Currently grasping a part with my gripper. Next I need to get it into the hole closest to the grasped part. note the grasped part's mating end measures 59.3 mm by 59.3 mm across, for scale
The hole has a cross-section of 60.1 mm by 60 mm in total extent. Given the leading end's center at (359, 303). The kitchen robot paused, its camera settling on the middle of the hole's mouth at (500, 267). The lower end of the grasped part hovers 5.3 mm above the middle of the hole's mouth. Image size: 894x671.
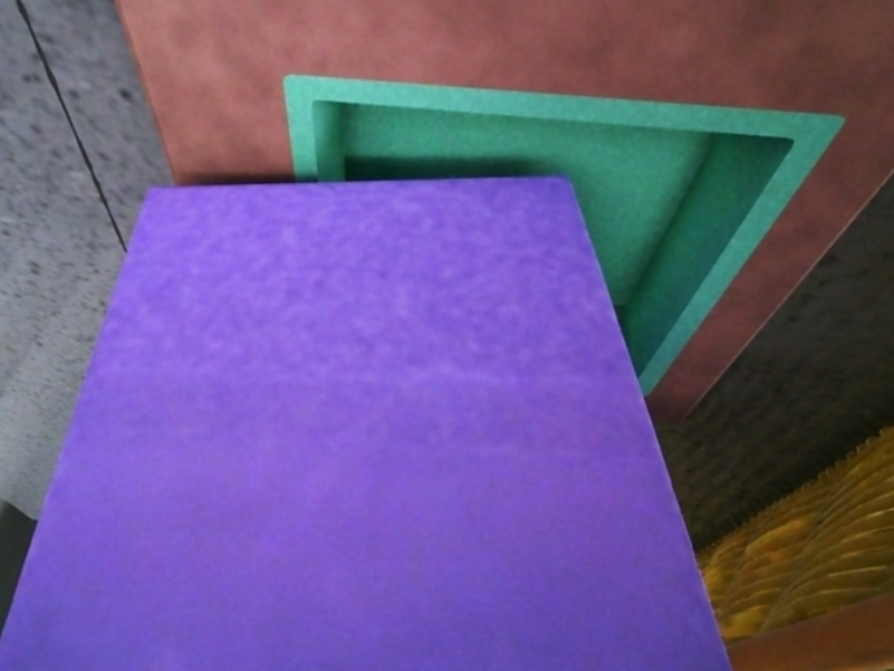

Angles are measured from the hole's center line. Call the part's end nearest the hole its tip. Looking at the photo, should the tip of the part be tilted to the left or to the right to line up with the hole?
To the right.
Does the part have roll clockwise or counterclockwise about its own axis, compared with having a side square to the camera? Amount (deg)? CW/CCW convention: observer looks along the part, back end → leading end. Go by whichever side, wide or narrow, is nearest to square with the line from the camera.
counterclockwise, 2°
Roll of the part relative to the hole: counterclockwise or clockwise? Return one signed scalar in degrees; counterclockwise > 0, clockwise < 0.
+1
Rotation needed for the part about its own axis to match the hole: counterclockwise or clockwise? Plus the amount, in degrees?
clockwise, 1°
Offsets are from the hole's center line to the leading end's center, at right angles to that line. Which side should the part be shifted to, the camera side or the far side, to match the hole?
The camera side, 8.6 mm.
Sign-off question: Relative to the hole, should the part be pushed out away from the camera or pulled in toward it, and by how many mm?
In toward the camera, 8.6 mm
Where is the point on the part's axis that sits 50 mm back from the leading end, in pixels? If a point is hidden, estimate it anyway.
(360, 633)
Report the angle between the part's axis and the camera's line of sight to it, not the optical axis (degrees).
54°
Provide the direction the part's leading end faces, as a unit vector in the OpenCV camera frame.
[0.03, -0.76, 0.65]
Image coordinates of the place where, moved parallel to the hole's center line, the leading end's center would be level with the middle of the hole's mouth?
(364, 280)
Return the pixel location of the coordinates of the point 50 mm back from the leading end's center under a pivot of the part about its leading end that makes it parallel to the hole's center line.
(287, 623)
